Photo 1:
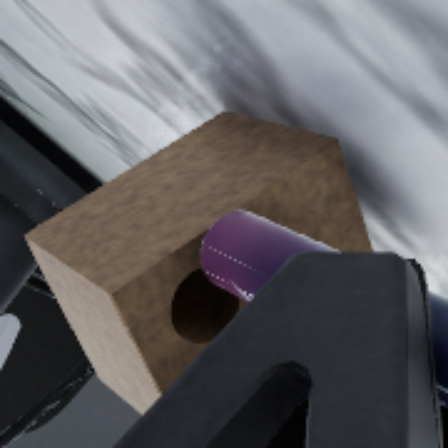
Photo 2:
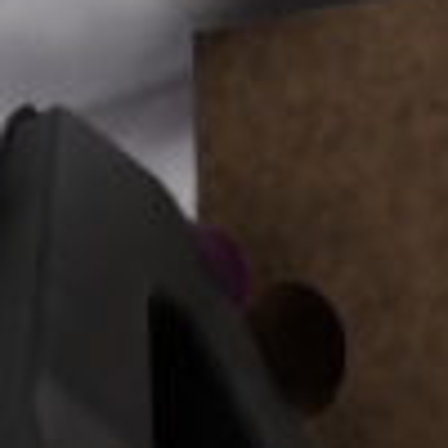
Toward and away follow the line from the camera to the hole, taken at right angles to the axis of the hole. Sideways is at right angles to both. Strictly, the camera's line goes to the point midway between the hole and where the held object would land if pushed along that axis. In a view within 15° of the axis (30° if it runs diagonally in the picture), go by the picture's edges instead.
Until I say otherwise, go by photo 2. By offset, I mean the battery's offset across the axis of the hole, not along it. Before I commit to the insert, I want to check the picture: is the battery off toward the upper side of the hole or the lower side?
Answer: It's off toward the upper side in the picture.
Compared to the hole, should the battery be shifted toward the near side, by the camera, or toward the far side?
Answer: Toward the near side, 8 mm.
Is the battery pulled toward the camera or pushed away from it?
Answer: pushed
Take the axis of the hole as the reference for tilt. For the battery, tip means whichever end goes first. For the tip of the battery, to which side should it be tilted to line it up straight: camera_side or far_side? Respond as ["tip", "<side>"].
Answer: ["tip", "camera_side"]
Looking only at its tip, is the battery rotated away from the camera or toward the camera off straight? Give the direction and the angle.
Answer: Away from the camera, 5°
